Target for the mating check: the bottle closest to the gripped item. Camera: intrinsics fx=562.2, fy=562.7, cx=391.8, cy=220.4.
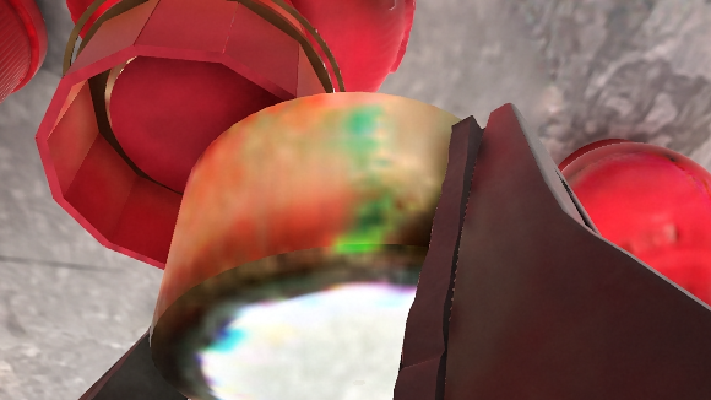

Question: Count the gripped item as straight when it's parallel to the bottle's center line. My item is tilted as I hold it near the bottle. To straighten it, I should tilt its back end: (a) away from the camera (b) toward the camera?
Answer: b
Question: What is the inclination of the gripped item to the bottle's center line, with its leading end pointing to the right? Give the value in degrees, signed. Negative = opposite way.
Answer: -1
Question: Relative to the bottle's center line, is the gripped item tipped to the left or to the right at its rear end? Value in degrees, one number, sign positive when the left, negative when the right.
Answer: -1
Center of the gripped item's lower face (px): (352, 217)
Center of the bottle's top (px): (191, 178)
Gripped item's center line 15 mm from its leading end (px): (356, 309)
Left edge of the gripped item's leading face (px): (184, 204)
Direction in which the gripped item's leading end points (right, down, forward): [-0.09, -0.77, 0.63]
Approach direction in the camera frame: [-0.10, -0.65, 0.75]
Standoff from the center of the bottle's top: 6 mm
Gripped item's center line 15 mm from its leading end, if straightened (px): (357, 297)
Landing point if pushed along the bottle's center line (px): (350, 190)
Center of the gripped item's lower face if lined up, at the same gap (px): (183, 206)
